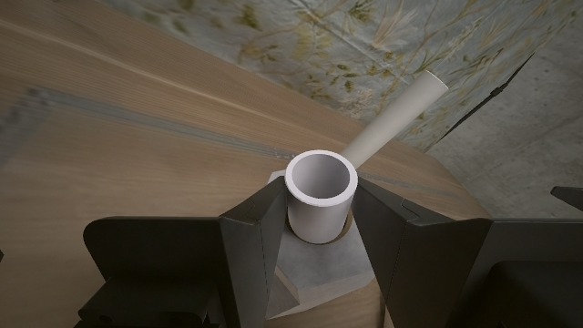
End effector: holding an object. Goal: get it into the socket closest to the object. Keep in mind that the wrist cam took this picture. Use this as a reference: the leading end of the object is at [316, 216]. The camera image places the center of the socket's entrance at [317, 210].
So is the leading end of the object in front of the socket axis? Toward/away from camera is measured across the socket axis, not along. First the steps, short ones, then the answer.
Leading end at [316, 216], socket at [317, 210]
Gap along the axis ≈ 2.6 mm
Pushed straight in, it lands at [316, 218]
Its miss has a component of 8.2 px toward the viewer
Scale that way ≈ 1.43 px/mm
Offset = 8.2 / 1.43 = 5.7 mm
Answer: yes
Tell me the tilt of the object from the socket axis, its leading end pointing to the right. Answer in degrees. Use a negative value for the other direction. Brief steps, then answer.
Leading end at [316, 216]
30 mm back along its center line: [319, 187]
If it were straight, that would be at [317, 187]
The difference has a component of 1.2 px to the right
At about 2.01 px/mm, that's 1.2 / 2.01 = 0.6 mm
Its tail end leans asin(0.6 / 30) = 1° that way, so its leading end points to the left
Answer: -1
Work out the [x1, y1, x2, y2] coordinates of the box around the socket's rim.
[287, 186, 348, 240]
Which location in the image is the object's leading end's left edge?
[289, 213]
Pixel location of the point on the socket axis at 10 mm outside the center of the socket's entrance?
[318, 202]
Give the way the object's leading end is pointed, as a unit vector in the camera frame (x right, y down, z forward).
[0.04, 0.67, 0.74]
